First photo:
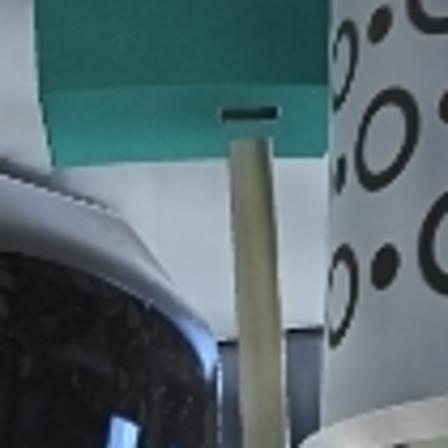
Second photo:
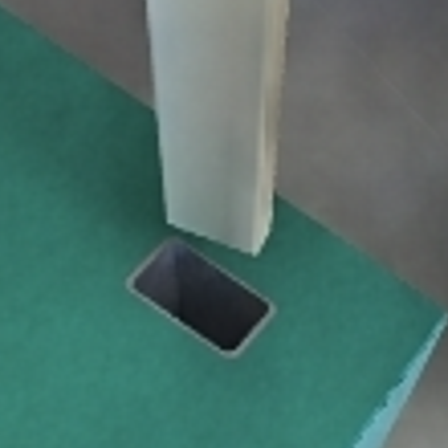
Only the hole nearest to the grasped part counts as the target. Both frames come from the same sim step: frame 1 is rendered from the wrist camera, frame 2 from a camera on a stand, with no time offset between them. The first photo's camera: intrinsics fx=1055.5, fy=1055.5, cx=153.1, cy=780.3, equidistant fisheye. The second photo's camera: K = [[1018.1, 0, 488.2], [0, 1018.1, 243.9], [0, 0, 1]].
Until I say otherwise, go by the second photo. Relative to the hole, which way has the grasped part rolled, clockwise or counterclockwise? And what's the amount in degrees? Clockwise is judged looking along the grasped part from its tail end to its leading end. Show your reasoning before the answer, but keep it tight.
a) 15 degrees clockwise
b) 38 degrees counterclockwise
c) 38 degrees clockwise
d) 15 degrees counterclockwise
Across its leading end, its midline runs from (172, 207) to (264, 241)
Matched to the hole, that would run from (179, 198) to (257, 250)
So it's rolled about 15° counterclockwise
Answer: d
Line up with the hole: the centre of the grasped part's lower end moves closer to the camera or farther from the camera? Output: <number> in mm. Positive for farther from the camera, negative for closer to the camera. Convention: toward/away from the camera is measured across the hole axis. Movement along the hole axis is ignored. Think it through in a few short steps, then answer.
The second photo: leading end at (218, 224), hole at (201, 296)
The first photo: leading end at (249, 142), hole at (248, 114)
Let g be the gap along the axis, d the offset away from the second photo's camera, and s the offset to the right in the second photo
s ≈ 1.2 mm
In the second photo it looks 5.4 mm out along the axis: 0.41 g + 0.91 d - 0.02 s = 5.4
In the first photo it looks 4.8 mm out along the axis: 0.9 g - 0.38 d - 0.22 s = 4.8
Solving: g = 6.8 mm, d = 2.9 mm
Answer: -2.9
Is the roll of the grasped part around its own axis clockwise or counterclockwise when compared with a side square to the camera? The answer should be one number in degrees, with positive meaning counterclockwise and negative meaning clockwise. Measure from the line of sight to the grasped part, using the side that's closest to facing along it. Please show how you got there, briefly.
Across its leading end, its midline runs from (172, 207) to (264, 241)
Square to the camera, that would run from (168, 223) to (268, 225)
So it's rolled about 23° clockwise
Answer: -23
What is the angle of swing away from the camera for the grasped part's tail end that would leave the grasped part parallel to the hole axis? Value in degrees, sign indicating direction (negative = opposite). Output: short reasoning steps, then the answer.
Leading end at (218, 224)
10 mm back along its center line: (219, 150)
If it were straight, that would be at (220, 154)
The difference has a component of 4.1 px farther from the camera
At about 12.68 px/mm, that's 4.1 / 12.68 = 0.3 mm
Its tail end leans asin(0.3 / 10) = 2° that way, so its leading end points closer to the camera
Answer: -2
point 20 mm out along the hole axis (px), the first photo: (258, 216)
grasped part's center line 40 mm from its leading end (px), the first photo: (263, 360)
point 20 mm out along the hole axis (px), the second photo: (200, 166)
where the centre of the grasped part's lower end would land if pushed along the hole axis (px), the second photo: (217, 264)
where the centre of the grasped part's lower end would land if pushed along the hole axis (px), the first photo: (245, 107)
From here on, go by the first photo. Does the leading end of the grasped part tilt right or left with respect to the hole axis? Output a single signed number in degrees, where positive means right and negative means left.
1
